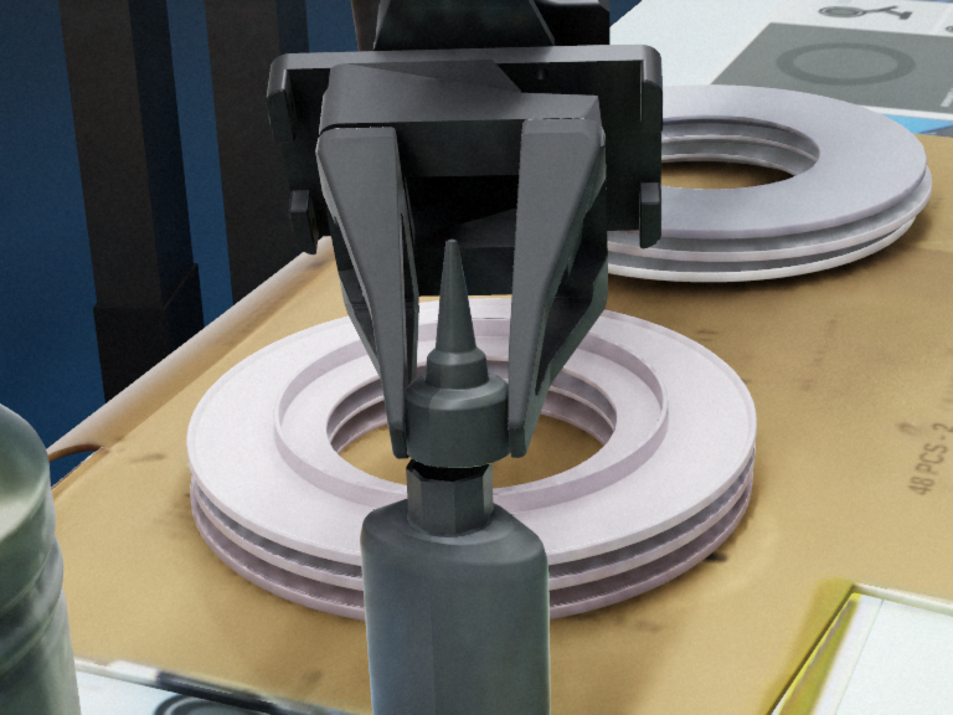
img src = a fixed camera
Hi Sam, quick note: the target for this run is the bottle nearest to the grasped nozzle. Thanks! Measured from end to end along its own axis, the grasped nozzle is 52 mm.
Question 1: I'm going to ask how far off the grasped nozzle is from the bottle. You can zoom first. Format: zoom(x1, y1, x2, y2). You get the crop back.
zoom(280, 190, 630, 540)
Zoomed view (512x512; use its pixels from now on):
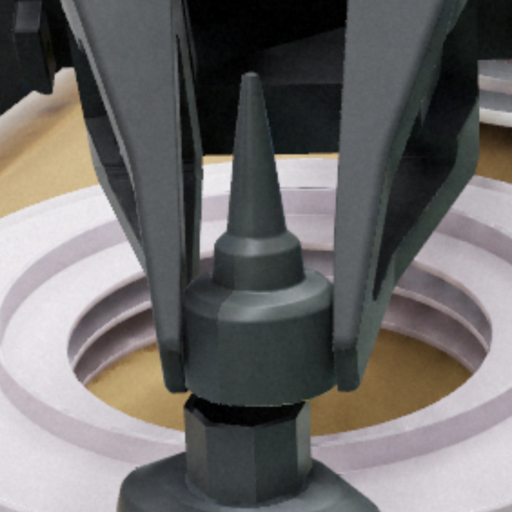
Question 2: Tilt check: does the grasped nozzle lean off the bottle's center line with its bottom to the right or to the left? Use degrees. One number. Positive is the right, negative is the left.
-0.2
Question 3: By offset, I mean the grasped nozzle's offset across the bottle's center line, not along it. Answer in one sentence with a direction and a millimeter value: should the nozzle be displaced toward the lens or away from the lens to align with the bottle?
It should be displaced 2 mm away from the lens.
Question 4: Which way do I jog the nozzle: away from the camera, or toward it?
away
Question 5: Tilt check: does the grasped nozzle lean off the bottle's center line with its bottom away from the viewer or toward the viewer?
Toward
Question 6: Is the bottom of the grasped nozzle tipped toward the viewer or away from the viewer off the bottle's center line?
Toward
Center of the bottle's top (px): (246, 400)
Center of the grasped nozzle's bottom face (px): (262, 379)
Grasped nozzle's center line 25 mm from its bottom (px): (256, 235)
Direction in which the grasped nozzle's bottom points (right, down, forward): [0.03, 0.95, 0.30]
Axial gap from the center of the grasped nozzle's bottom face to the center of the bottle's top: 5 mm
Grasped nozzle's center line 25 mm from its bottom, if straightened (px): (256, 243)
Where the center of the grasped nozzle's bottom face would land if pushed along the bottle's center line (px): (263, 405)
